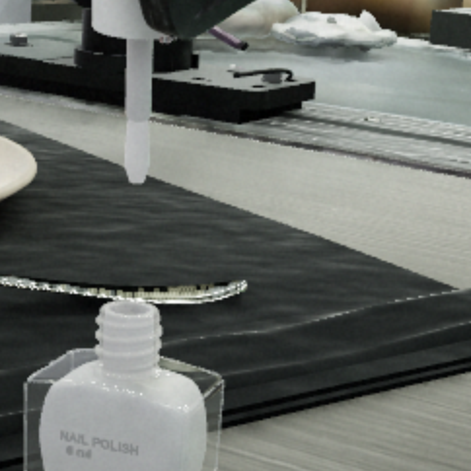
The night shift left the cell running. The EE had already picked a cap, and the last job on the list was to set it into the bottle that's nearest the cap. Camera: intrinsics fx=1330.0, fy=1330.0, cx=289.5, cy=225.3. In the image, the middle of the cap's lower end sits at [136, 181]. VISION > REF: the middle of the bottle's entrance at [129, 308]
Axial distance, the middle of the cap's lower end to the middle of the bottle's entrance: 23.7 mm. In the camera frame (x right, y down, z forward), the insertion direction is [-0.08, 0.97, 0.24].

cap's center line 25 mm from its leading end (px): [139, 40]
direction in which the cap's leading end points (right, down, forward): [-0.06, 0.93, 0.36]
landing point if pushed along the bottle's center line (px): [130, 311]
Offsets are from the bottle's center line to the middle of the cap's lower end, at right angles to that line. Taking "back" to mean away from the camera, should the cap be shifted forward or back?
back
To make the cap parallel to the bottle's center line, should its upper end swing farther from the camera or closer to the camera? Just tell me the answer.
farther
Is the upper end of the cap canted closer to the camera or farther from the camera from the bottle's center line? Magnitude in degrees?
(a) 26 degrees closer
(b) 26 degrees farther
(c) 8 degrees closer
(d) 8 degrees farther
c
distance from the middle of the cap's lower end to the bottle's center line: 2.1 mm
